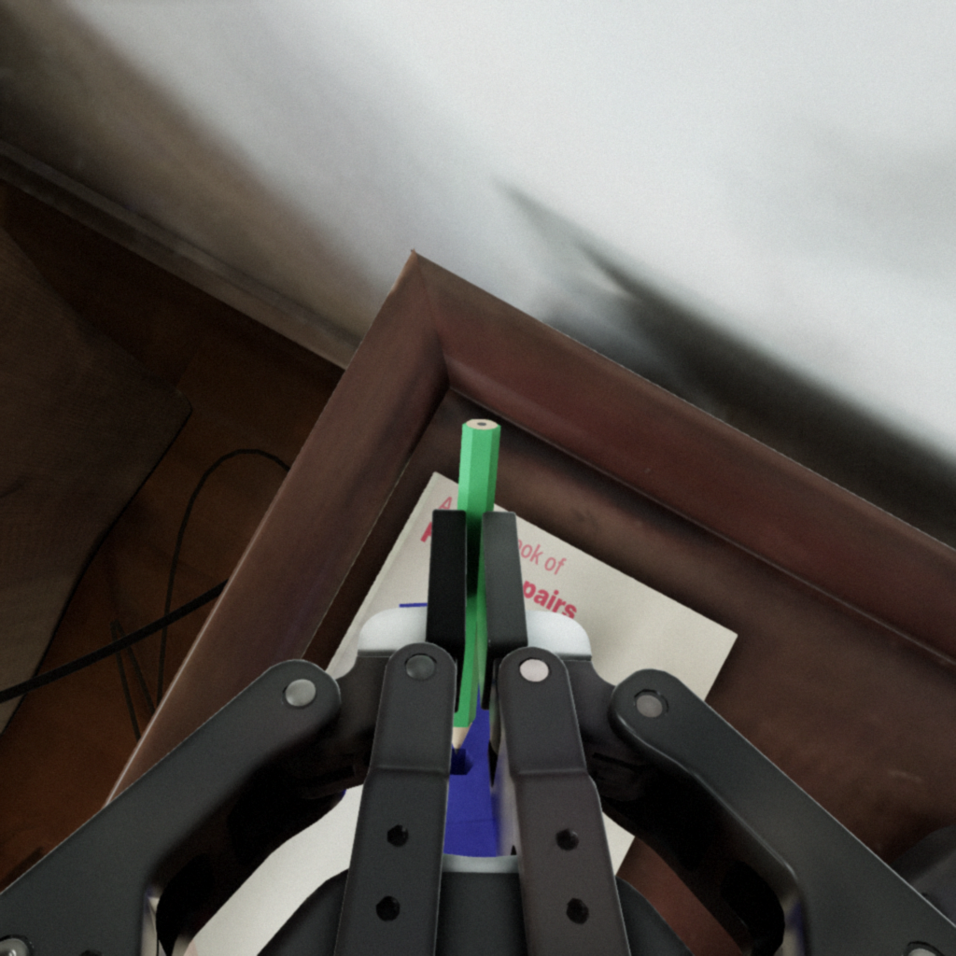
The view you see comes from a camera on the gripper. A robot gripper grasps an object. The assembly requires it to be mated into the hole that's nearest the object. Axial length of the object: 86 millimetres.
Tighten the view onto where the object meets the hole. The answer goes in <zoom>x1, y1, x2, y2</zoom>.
<zoom>400, 650, 570, 820</zoom>
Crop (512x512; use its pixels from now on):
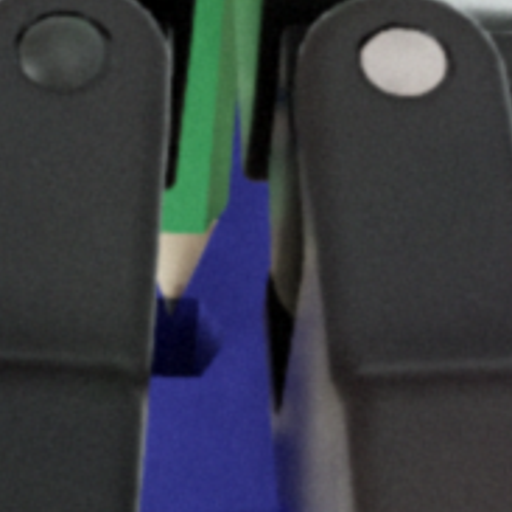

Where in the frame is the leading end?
(170, 314)

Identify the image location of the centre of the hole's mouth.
(173, 336)

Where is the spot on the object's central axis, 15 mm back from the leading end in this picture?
(181, 166)

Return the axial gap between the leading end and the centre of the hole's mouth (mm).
2.5

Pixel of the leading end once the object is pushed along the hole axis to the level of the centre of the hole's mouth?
(169, 334)

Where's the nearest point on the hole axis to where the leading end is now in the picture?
(174, 316)

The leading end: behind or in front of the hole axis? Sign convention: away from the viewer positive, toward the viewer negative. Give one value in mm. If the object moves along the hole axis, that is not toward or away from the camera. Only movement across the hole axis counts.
0.2

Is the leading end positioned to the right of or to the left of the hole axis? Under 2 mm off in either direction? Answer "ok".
ok

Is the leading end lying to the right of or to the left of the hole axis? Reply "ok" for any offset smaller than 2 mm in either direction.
ok

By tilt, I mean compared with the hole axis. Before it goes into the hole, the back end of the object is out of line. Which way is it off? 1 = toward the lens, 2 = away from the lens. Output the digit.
2

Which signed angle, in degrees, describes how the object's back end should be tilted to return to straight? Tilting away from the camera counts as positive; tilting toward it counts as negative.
-9°
